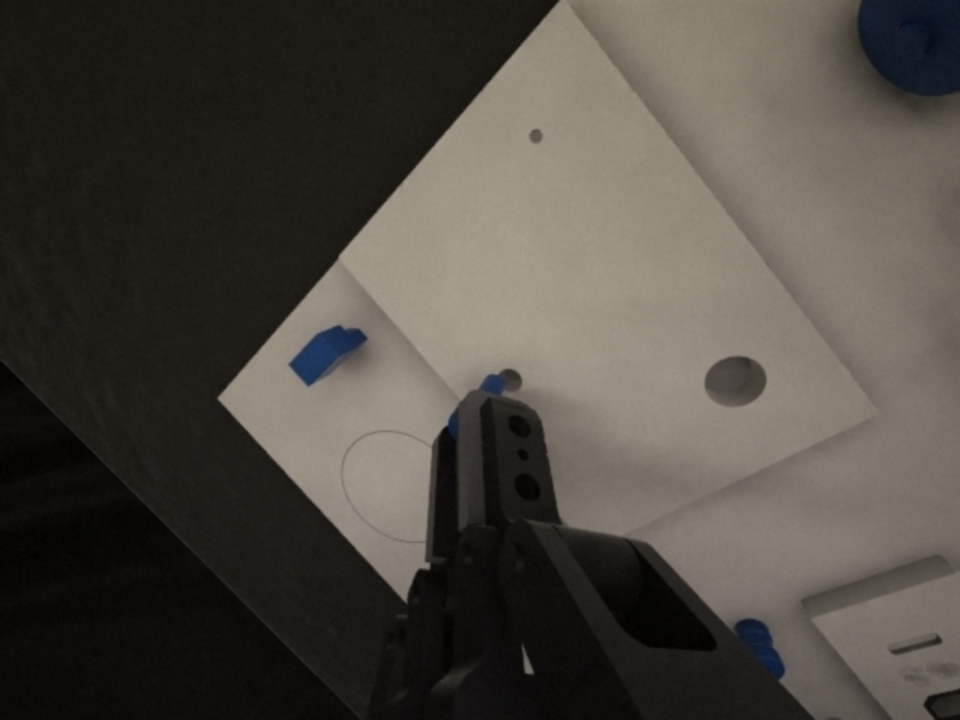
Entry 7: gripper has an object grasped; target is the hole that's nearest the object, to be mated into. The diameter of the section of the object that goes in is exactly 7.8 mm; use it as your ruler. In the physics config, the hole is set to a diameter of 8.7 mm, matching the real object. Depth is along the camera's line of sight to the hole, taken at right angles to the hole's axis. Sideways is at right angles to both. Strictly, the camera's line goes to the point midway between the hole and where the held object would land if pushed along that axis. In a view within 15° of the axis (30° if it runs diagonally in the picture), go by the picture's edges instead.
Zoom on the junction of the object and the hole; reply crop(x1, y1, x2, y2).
crop(410, 280, 560, 430)
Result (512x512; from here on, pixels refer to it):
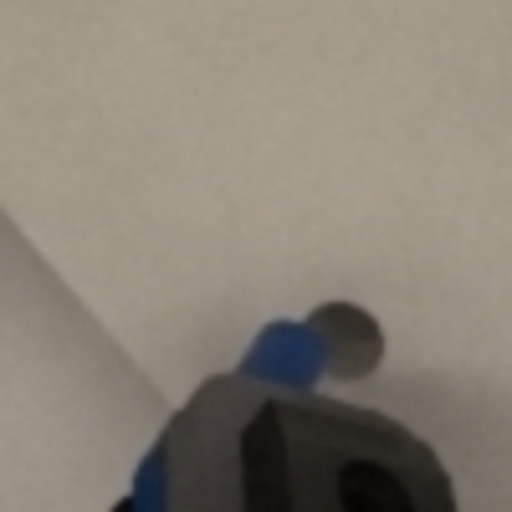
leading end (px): (292, 351)
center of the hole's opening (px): (340, 343)
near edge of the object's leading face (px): (307, 323)
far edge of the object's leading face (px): (276, 378)
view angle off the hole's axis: 24°
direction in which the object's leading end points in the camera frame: [0.33, -0.45, 0.83]
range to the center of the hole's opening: 14.6 cm
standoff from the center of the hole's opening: 9 mm
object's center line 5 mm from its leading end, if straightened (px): (280, 369)
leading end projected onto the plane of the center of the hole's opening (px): (310, 320)
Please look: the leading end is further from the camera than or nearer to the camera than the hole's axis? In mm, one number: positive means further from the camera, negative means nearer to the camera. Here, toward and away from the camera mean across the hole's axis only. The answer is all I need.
-1
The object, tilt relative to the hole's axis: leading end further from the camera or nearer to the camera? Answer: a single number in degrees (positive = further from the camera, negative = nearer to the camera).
-11
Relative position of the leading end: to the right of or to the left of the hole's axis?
left
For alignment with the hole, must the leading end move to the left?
no
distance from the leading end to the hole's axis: 4 mm
